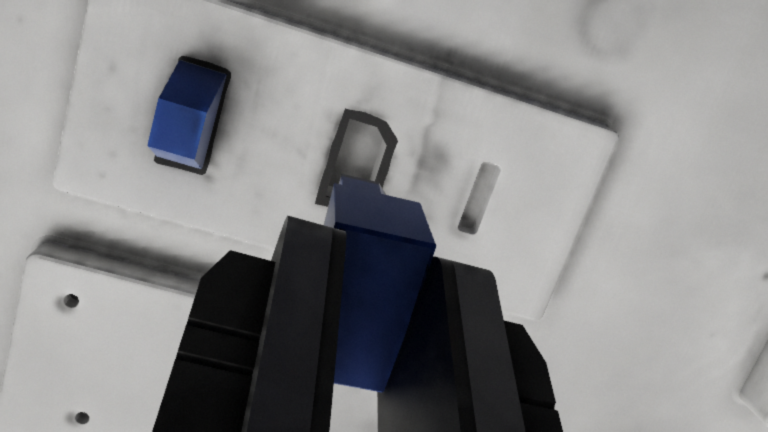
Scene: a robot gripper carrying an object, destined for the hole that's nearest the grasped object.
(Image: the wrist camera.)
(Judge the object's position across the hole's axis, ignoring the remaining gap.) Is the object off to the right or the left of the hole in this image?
The left
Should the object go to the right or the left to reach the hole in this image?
The right
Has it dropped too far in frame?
No
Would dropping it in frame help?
Yes
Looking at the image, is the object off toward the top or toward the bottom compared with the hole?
It's off toward the top of the image.
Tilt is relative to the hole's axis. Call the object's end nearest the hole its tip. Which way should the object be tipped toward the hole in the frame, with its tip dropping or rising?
dropping
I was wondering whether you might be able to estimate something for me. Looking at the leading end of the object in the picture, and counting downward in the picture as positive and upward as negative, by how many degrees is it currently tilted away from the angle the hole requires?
-2°
